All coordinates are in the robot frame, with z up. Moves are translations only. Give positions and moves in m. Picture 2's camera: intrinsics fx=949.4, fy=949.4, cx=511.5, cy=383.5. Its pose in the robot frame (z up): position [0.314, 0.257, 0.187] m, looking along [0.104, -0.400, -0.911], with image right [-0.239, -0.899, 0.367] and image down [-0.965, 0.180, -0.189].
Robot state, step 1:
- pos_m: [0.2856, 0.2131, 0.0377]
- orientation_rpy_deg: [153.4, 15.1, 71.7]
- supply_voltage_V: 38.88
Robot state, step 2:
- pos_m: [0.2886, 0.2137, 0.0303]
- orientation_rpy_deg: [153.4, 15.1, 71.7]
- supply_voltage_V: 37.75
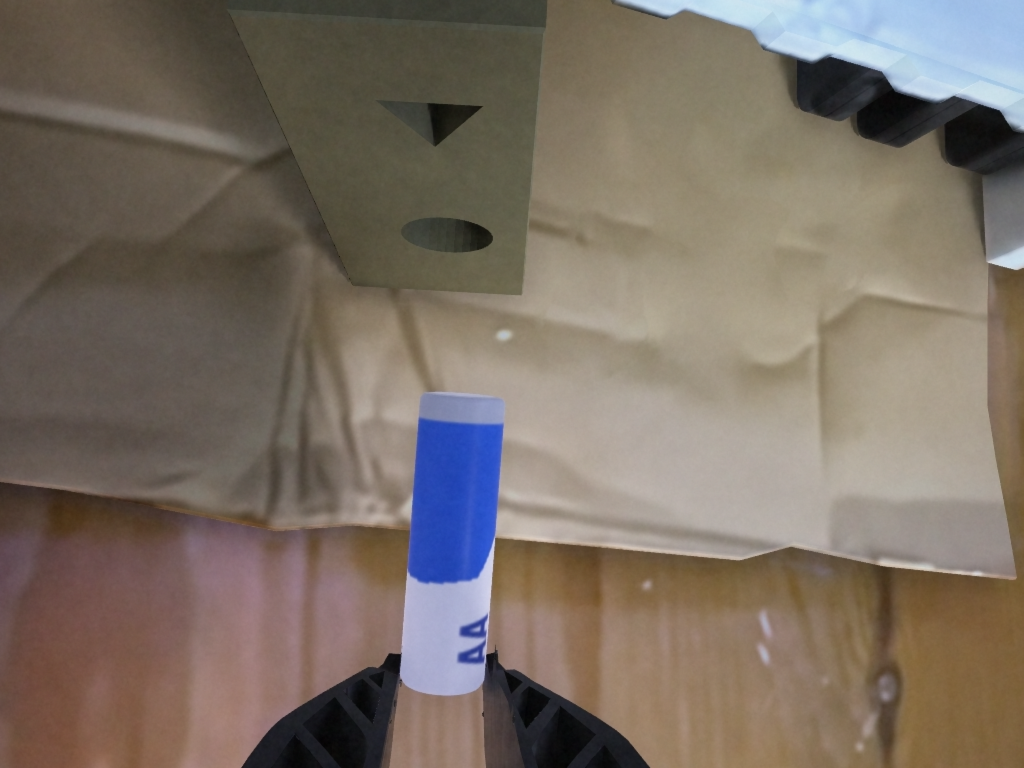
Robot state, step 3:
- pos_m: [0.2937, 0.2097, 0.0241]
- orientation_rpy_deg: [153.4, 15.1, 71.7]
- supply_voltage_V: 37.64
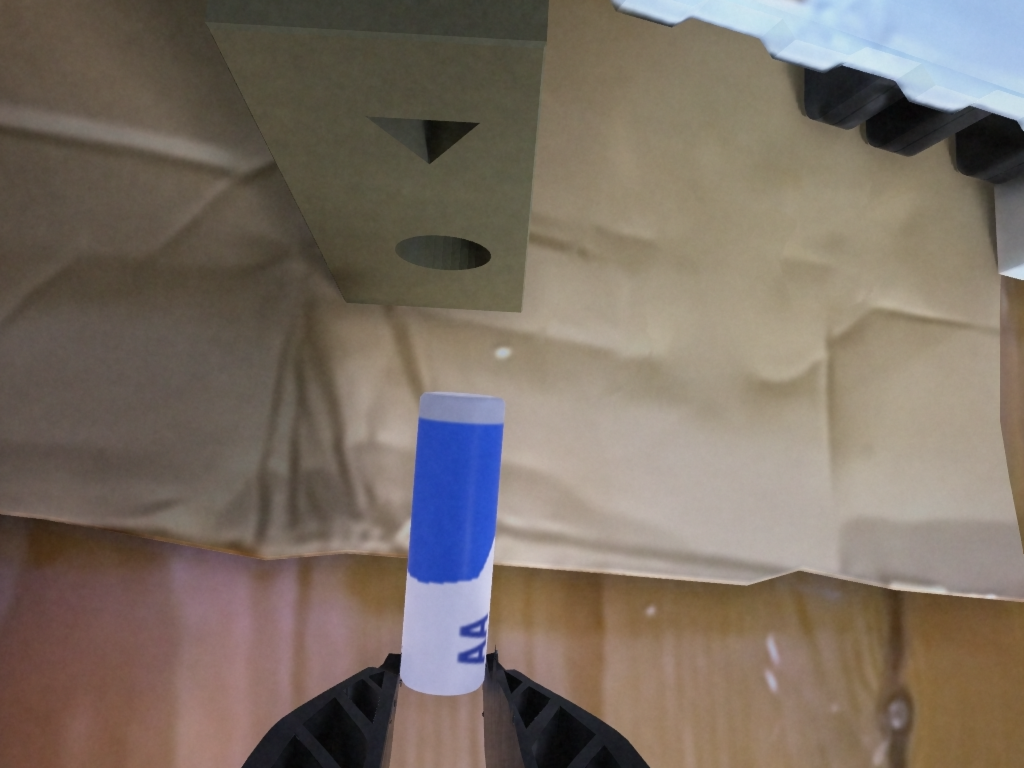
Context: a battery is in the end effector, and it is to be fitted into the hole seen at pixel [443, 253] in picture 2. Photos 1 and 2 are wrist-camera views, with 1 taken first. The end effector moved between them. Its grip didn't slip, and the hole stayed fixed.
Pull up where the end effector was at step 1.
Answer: [0.2856, 0.2131, 0.0377]

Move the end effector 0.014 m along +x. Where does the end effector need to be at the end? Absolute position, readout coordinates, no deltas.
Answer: [0.3077, 0.2097, 0.0241]
